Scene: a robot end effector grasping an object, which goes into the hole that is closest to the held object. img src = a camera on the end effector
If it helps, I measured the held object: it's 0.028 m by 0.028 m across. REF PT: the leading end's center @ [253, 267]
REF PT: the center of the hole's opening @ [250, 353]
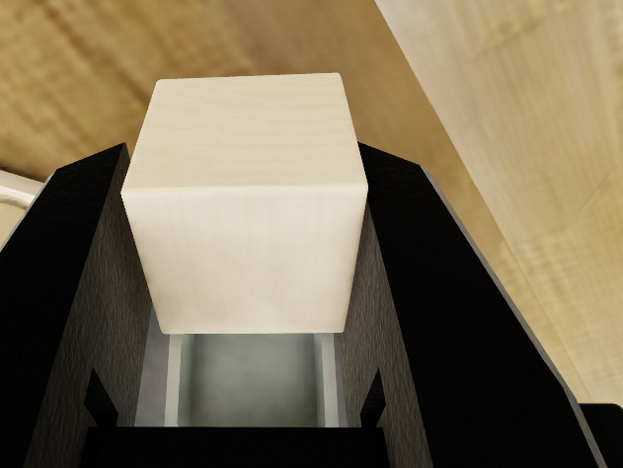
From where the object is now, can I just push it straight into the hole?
Not yet. Tilt the object's back end 25 degrees toward the bottom of the picture, pivoting on its leading end. Move the object 1 mm to the left and 11 mm toward the bottom of the picture. Then guide it straight in.

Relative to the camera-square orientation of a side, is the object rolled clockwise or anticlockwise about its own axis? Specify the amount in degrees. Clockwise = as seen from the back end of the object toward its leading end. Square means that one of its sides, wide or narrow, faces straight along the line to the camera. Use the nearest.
clockwise, 3 degrees

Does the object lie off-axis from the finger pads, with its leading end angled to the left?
no

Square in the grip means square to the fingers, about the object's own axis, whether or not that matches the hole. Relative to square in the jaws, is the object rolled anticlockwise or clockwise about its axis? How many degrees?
clockwise, 1 degree

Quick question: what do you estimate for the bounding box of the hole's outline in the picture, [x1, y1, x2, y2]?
[176, 284, 325, 429]

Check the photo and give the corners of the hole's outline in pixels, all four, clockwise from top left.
[184, 285], [318, 284], [325, 429], [176, 427]

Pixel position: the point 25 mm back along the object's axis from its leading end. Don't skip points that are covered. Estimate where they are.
[246, 142]

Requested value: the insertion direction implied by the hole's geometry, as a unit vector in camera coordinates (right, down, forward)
[0.05, 0.35, 0.94]

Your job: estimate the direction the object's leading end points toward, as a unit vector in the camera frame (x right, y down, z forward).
[0.05, 0.71, 0.71]

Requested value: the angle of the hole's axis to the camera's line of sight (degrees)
8 degrees

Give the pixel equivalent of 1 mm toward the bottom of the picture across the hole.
4.8

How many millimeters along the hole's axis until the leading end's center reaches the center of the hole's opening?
Can't tell exactly when looking along the axis: roughly 16 to 27 mm. A side view would settle it.

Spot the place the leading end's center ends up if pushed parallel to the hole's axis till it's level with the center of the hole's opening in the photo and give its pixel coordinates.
[256, 301]
